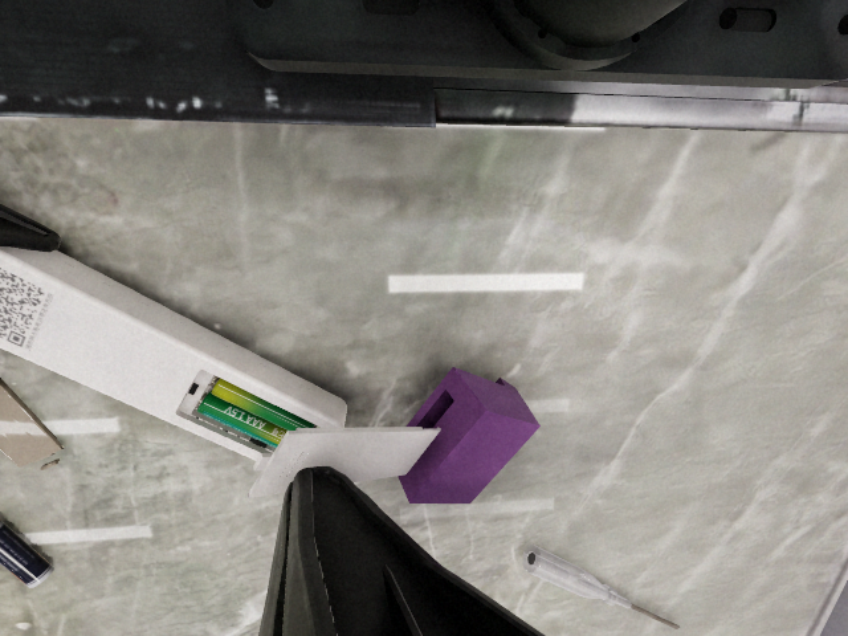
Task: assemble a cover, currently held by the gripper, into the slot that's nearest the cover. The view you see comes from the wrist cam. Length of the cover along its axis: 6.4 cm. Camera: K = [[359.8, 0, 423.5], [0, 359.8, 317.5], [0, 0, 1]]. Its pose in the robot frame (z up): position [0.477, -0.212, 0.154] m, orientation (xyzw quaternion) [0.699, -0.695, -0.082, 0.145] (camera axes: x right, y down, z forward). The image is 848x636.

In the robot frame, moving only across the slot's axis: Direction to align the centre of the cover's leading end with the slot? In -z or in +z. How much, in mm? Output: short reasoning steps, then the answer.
Move down in the image ≈ -11.3 mm, along [-0.80, 0.20, 0.57]
Move away from the camera ≈ 2.4 mm, along [-0.34, 0.63, -0.70]
z: -11.3 × 0.57 + 2.4 × -0.7 = -8.1 mm
Answer: -z, 8.1 mm

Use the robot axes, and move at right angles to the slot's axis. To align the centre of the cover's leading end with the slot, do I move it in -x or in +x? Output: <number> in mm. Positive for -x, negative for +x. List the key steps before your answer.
Move down in the image ≈ -11.3 mm, along [-0.80, 0.20, 0.57]
Move away from the camera ≈ 2.4 mm, along [-0.34, 0.63, -0.70]
x: -11.3 × -0.8 + 2.4 × -0.34 = 8.2 mm
Answer: -8.2

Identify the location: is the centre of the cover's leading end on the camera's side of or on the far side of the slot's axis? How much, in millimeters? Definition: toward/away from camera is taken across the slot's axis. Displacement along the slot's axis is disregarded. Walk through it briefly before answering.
Leading end at (423, 451), slot at (429, 421)
Gap along the axis ≈ 2.7 mm
Pushed straight in, it lands at (428, 451)
Its miss has a component of 4.4 px towards the camera
Scale that way ≈ 1.83 px/mm
Offset = 4.4 / 1.83 = 2.4 mm
Answer: Camera's side, 2.4 mm

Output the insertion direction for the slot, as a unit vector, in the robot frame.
[-0.50, -0.75, -0.43]

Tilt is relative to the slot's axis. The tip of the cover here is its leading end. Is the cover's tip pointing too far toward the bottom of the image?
No

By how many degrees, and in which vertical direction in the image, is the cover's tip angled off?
7° up

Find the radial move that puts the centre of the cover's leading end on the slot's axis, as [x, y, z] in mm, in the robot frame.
[8.2, -0.7, -8.1]

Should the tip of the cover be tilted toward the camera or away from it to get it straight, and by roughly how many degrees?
Toward the camera, 5°

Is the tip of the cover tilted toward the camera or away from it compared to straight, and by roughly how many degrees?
Away from the camera, 5°

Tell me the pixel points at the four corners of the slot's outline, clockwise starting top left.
(445, 388), (454, 401), (412, 452), (405, 439)

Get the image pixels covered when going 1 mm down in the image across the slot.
2.6

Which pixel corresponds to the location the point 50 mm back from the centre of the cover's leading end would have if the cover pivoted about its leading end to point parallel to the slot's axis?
(303, 434)
